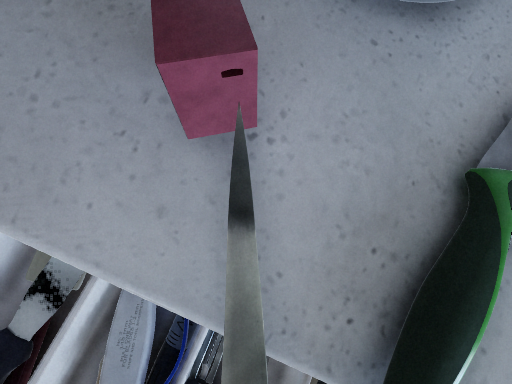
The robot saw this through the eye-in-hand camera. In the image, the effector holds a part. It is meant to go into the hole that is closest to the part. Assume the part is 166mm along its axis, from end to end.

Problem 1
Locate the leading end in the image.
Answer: (239, 101)

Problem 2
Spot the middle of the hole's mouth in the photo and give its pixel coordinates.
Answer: (232, 72)

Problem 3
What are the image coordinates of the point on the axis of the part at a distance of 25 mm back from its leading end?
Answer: (240, 201)

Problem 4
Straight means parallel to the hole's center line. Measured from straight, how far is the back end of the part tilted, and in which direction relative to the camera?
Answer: 7°, away from the camera

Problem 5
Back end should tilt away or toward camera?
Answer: toward

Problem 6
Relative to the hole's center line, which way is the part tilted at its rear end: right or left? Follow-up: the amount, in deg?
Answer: 12° left

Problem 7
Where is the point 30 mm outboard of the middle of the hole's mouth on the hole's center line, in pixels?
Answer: (262, 182)

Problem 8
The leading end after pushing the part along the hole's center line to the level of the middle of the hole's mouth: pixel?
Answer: (235, 86)

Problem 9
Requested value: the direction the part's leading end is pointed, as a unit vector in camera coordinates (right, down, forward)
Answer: [-0.03, -0.96, 0.28]

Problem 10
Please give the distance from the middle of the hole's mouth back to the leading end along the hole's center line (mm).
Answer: 5

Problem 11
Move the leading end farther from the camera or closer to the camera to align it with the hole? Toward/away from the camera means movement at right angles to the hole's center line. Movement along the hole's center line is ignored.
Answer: closer

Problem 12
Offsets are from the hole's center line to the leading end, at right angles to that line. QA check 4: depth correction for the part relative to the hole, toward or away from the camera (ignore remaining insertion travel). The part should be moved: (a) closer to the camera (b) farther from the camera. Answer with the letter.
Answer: a

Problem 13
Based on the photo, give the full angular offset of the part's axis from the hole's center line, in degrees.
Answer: 14
